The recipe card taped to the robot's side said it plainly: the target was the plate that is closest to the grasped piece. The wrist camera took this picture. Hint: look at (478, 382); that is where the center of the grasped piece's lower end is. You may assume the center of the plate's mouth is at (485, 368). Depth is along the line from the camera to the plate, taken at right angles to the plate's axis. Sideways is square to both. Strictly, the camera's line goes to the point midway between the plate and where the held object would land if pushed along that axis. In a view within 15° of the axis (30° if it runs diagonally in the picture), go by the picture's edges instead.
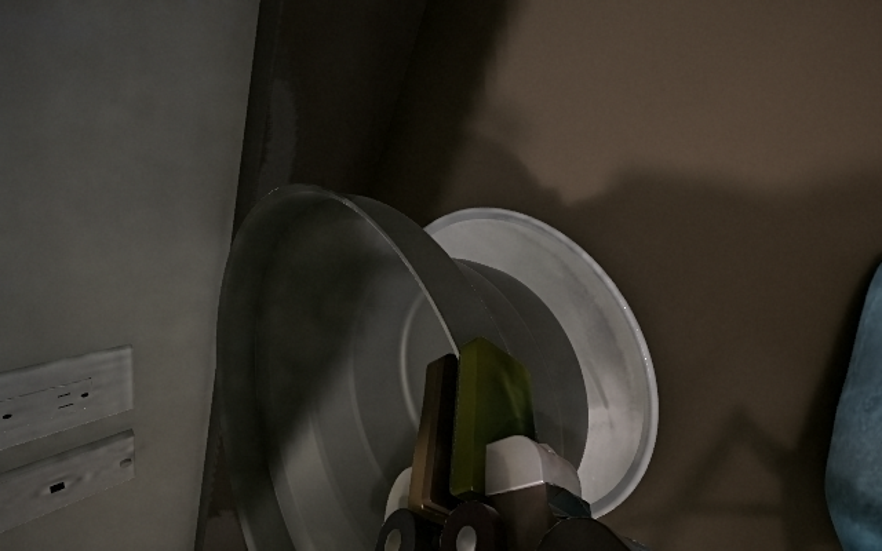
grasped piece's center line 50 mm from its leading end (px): (417, 406)
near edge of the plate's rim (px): (614, 298)
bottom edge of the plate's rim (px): (566, 521)
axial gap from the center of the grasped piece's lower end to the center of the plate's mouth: 14.0 mm
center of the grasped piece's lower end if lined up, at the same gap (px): (471, 375)
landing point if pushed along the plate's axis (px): (492, 374)
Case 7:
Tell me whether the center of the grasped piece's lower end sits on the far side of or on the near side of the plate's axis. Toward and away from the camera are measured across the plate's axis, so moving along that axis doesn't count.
near side
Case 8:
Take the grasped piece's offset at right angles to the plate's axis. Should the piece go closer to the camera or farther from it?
Farther
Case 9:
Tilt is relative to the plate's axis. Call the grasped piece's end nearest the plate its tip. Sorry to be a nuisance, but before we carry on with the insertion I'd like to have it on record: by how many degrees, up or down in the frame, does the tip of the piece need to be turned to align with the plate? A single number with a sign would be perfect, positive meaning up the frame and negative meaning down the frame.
+5.0°
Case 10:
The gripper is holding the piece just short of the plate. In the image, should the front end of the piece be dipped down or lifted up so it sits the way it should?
up
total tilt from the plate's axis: 5.0 degrees
